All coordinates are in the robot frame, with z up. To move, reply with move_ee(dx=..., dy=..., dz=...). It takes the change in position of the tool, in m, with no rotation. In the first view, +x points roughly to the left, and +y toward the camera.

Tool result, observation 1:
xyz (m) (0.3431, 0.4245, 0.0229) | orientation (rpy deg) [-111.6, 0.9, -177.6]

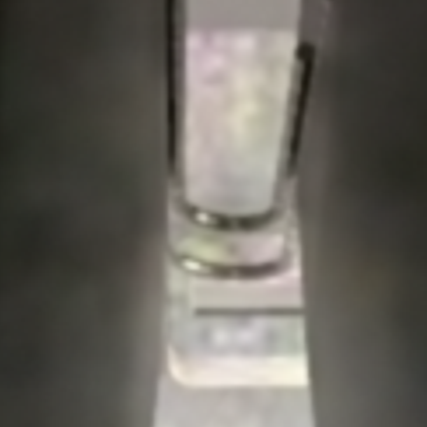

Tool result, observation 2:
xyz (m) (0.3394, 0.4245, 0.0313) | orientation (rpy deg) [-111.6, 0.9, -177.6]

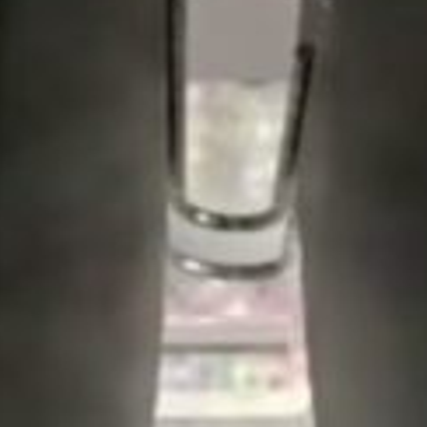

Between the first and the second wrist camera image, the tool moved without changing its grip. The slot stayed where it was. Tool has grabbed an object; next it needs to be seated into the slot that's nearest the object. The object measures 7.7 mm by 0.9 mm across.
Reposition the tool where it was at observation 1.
move_ee(dx=0.0037, dy=0.0000, dz=-0.0084)

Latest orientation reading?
[-111.6, 0.9, -177.6]
